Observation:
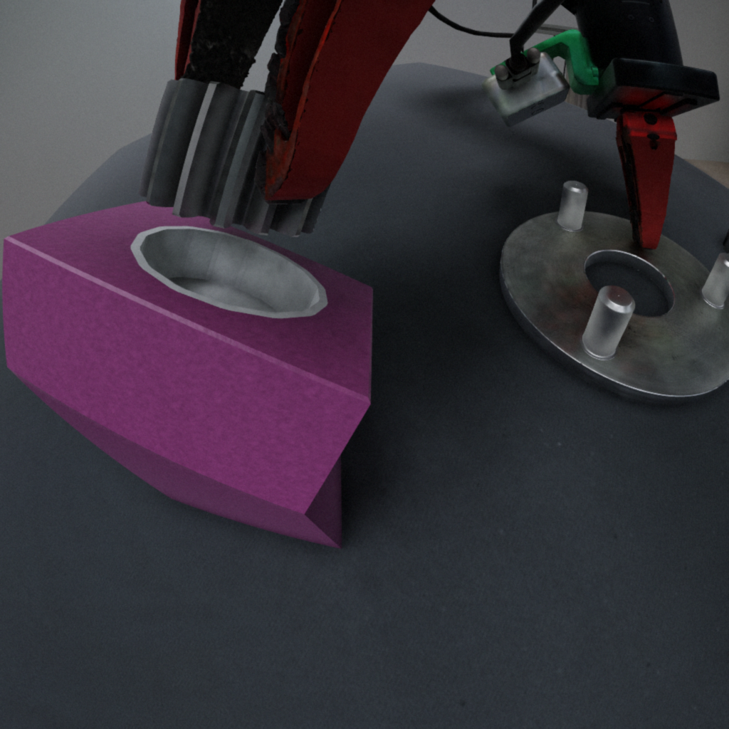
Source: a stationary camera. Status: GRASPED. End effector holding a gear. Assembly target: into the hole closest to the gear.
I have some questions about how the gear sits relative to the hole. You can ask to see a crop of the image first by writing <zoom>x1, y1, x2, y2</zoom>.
<zoom>0, 20, 450, 470</zoom>
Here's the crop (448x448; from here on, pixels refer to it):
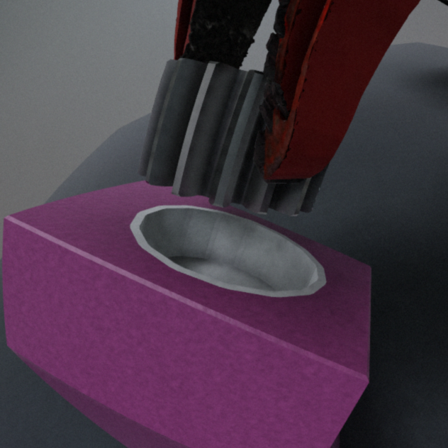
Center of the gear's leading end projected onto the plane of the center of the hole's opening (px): (210, 233)
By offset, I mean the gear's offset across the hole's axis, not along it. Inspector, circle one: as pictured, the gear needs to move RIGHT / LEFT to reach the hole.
Right
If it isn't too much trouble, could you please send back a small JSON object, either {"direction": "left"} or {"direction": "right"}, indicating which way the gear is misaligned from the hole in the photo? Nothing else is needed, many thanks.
{"direction": "left"}
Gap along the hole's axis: 12.5 mm
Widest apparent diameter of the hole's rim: 184 px
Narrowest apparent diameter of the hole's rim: 65 px
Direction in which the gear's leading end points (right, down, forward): [-0.36, 0.81, 0.46]
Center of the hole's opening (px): (231, 242)
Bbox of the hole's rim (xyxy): [140, 208, 317, 291]
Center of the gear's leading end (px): (226, 185)
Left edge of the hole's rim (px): (143, 217)
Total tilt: 4°
